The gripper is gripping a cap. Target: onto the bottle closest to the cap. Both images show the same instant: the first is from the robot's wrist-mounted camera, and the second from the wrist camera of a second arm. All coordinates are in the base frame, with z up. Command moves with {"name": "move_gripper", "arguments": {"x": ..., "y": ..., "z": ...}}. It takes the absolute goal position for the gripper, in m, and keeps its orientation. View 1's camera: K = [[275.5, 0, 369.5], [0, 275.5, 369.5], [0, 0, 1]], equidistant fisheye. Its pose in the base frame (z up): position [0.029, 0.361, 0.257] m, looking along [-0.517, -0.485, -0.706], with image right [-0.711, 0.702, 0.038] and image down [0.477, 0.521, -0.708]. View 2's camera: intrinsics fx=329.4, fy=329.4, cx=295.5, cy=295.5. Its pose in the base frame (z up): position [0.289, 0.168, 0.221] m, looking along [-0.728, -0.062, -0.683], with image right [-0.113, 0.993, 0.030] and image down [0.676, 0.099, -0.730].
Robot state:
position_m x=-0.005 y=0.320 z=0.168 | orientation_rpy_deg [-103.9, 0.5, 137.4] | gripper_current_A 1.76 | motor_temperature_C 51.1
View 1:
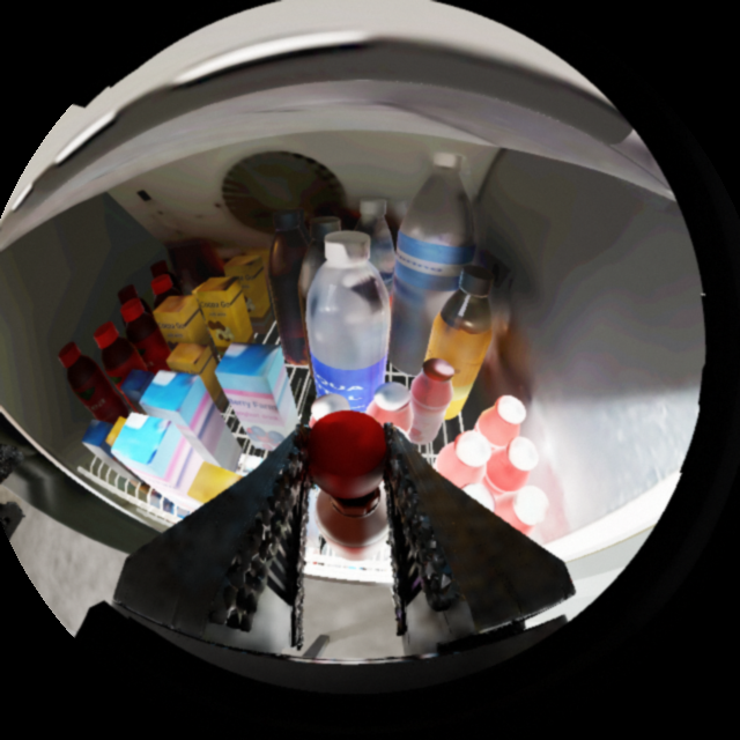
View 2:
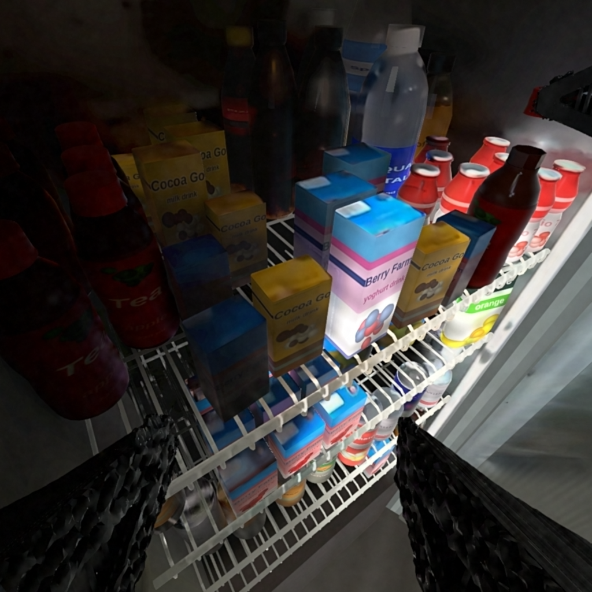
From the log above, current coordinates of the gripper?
x=-0.005 y=0.320 z=0.168
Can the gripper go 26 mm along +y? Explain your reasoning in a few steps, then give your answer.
Now at x=-0.005 y=0.320 z=0.168
Move by x=0.000 y=0.026 z=0.000
x: -0.005 + 0.000 = -0.005
y: 0.320 + 0.026 = 0.346
z: 0.168 + 0.000 = 0.168
Answer: {"name": "move_gripper", "arguments": {"x": -0.005, "y": 0.346, "z": 0.168}}
